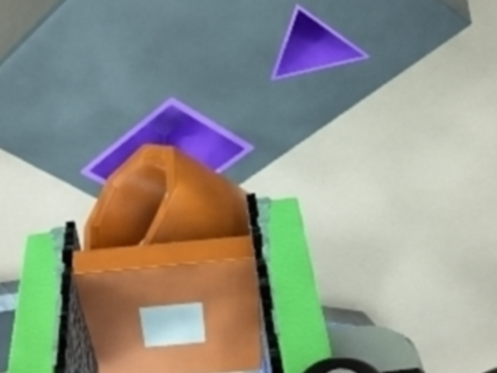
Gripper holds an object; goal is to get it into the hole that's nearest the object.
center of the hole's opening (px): (165, 159)
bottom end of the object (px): (164, 183)
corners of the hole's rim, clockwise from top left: (88, 170), (171, 104), (245, 148), (161, 209)
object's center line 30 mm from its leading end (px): (171, 308)
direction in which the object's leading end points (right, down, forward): [-0.06, -0.72, 0.69]
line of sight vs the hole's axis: 49.7°
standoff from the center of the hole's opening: 12.9 mm
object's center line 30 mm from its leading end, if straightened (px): (157, 323)
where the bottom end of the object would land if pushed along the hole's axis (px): (166, 130)
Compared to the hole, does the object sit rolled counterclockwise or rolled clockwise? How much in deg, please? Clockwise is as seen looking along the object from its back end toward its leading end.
clockwise, 0.8°
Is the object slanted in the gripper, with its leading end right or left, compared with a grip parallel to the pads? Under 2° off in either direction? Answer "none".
none
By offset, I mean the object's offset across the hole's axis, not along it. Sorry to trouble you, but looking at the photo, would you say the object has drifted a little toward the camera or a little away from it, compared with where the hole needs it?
toward
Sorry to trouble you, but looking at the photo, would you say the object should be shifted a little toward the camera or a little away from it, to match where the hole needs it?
away
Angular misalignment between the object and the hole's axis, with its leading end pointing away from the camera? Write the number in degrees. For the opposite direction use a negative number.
+8.2
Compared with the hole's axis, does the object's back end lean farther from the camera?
no
